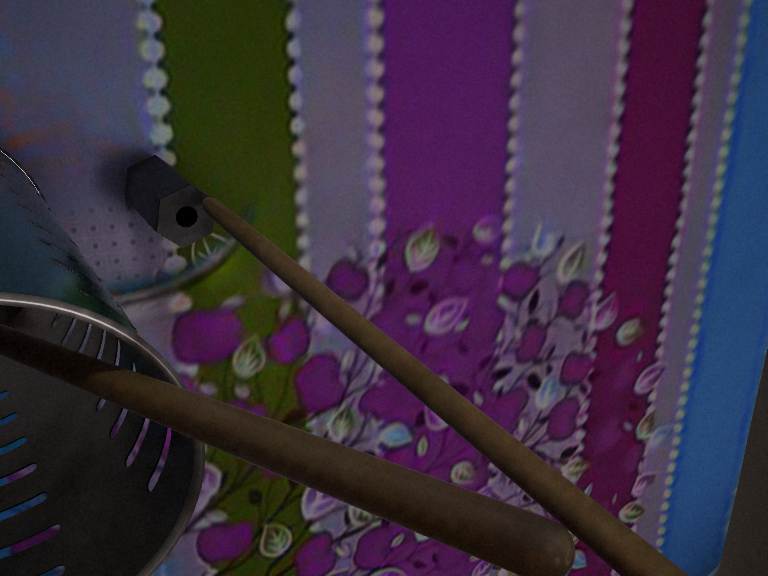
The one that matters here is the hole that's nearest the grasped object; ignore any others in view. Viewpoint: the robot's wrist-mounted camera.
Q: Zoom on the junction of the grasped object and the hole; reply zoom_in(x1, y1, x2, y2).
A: zoom_in(150, 150, 260, 260)
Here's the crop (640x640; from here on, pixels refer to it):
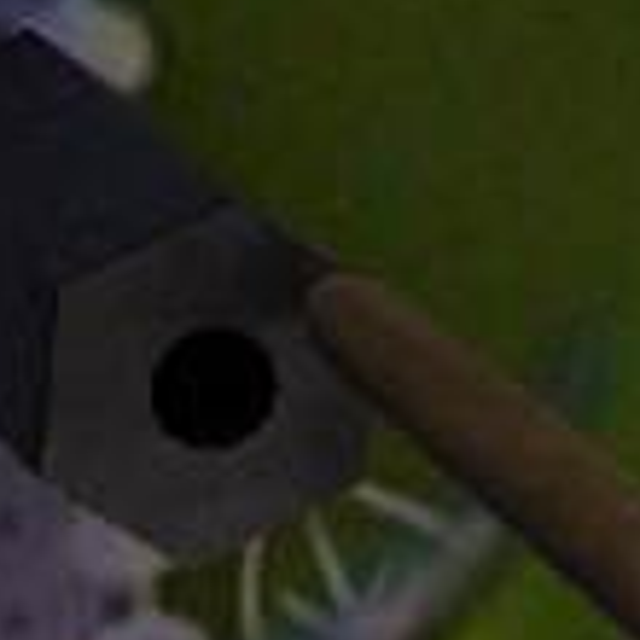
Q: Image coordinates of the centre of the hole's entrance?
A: (214, 389)
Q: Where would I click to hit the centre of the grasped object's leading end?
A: (331, 306)
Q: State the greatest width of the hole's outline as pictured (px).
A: 130
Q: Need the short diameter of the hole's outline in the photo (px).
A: 120
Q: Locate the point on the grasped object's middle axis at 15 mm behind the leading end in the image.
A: (464, 416)
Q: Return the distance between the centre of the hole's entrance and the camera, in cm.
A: 27.1 cm
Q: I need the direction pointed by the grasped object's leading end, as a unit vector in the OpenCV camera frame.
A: [-0.58, -0.43, 0.70]
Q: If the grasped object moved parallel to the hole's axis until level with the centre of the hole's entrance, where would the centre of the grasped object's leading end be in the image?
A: (303, 282)
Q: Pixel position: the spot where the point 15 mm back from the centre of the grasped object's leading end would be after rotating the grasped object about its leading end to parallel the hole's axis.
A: (432, 391)
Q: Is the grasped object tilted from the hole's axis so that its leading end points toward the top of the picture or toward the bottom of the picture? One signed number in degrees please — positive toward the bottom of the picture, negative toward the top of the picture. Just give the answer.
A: -6
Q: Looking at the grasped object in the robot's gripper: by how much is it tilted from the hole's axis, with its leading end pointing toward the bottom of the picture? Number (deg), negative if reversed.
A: -6
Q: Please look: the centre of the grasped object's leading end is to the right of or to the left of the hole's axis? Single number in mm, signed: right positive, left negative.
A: 5
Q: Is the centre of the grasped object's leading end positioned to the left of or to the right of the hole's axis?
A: right
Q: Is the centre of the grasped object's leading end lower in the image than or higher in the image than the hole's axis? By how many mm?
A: 5 mm higher
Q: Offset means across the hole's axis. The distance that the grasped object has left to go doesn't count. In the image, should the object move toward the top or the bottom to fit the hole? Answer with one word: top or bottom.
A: bottom
